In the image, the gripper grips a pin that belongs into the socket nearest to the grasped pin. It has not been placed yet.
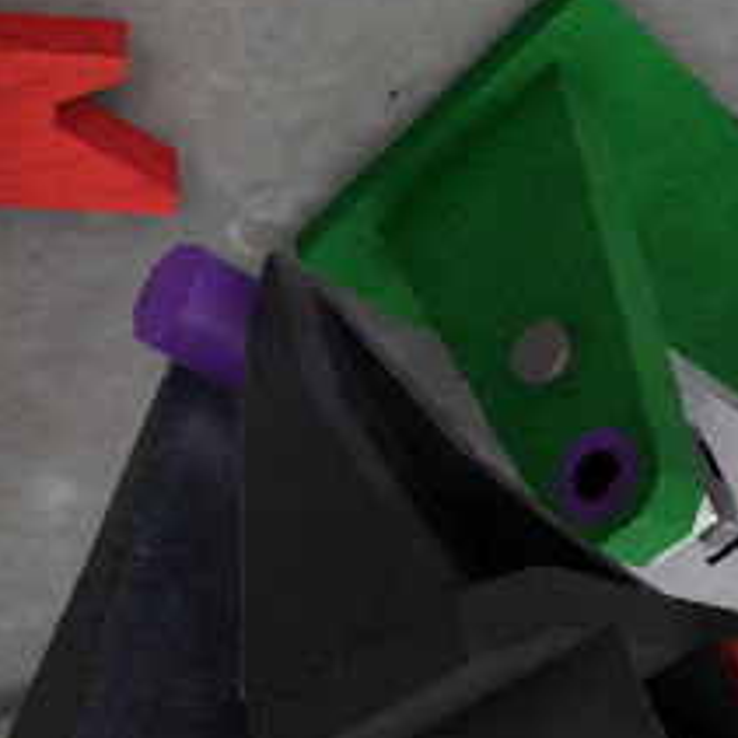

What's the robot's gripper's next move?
Tilt the pin's tail end 2.3° toward the bottom of the picture, pivoting on its leading end. Shift the pin 5.5 mm toward the top of the picture and 2.7 mm to the far side. Then slide it straight in.
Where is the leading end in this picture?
[483, 460]
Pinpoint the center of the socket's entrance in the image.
[596, 475]
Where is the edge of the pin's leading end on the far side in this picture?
[470, 454]
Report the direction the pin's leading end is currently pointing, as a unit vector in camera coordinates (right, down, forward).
[0.68, 0.49, 0.55]
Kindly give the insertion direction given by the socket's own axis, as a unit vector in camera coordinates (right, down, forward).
[0.71, 0.46, 0.54]
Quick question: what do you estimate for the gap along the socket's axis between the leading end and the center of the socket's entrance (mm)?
29.6 mm
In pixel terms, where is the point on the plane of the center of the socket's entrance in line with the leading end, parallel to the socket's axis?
[593, 507]
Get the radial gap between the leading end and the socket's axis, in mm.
6.1 mm
